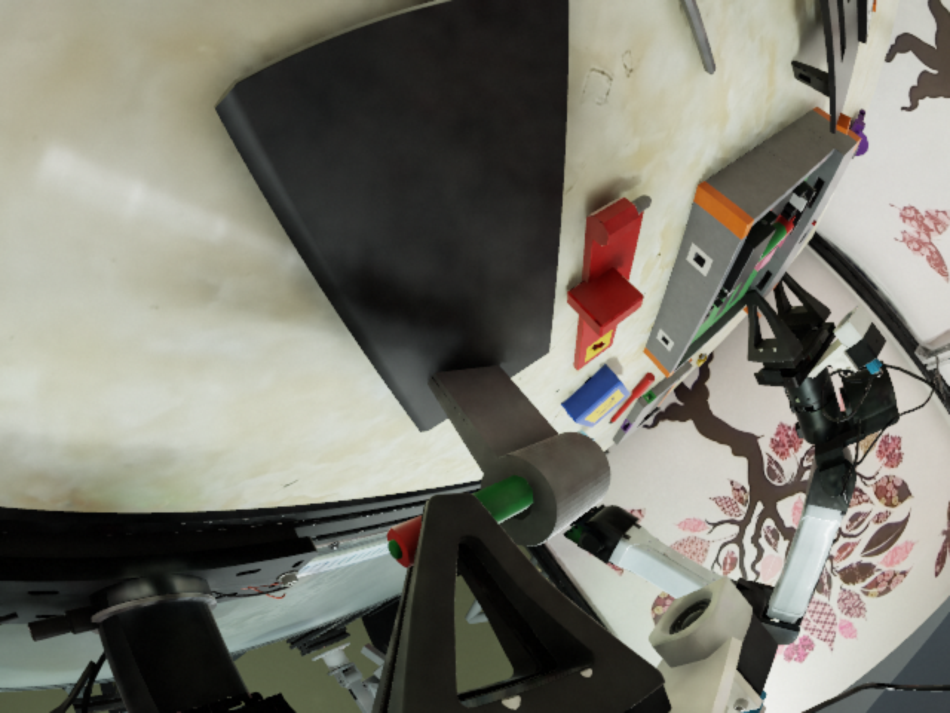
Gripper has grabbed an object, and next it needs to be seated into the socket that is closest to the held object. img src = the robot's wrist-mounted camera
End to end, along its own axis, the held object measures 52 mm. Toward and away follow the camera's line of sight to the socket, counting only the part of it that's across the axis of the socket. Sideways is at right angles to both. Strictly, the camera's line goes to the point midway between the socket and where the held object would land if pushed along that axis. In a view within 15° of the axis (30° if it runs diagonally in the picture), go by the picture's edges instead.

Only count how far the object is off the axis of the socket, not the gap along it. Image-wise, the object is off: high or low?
High

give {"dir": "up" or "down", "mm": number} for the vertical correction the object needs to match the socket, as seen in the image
{"dir": "down", "mm": 2.8}

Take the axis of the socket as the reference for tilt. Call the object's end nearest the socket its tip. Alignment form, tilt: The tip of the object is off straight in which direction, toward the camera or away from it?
The tip is off straight by 9° toward the camera.

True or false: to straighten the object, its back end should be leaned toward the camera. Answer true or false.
true

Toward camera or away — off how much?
5.6 mm toward the camera.

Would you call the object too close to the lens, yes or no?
Yes
